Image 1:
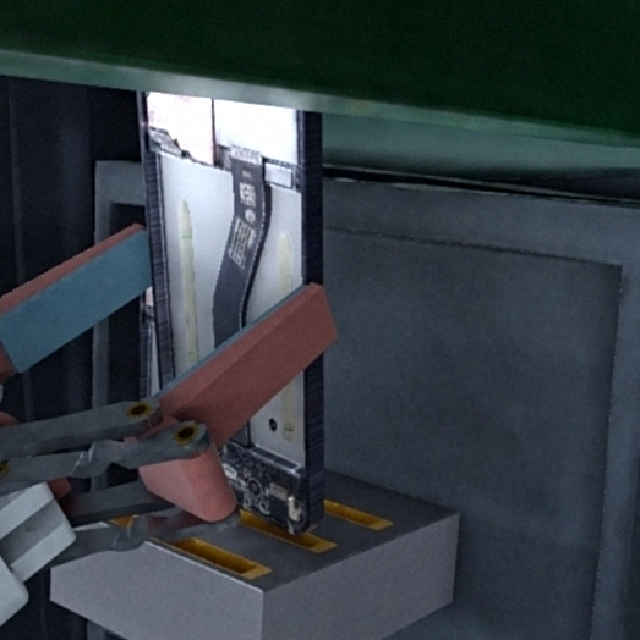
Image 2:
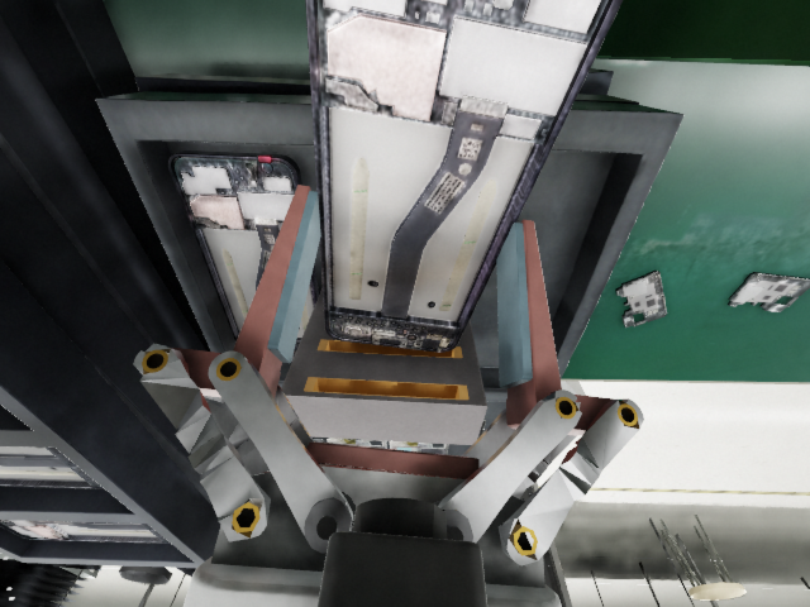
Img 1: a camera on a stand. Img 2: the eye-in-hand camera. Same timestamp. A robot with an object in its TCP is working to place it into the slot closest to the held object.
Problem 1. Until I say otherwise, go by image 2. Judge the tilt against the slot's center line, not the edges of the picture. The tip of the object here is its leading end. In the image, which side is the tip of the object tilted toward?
Left

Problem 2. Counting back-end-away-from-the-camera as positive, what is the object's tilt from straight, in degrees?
-12 degrees

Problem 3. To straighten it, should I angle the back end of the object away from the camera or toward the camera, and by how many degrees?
Away from the camera, 12 degrees
